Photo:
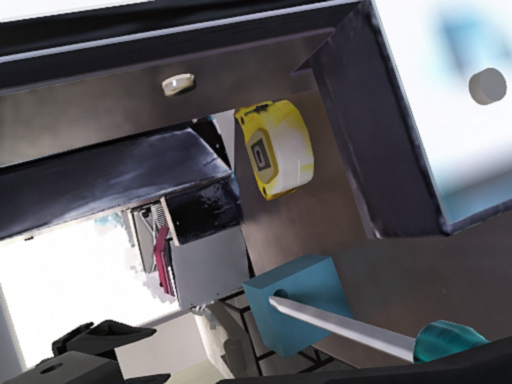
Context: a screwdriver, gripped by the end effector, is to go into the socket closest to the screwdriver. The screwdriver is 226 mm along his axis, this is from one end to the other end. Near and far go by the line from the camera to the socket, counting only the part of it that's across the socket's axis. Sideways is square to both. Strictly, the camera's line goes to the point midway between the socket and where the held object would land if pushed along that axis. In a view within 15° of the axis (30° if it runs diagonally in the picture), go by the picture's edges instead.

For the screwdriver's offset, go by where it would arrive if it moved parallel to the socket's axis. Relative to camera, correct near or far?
Far
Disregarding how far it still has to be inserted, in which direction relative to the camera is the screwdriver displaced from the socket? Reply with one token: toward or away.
toward
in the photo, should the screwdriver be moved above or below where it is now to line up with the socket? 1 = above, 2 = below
1
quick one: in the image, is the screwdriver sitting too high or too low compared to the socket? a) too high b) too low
b
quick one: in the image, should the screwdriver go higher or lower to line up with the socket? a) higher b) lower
a
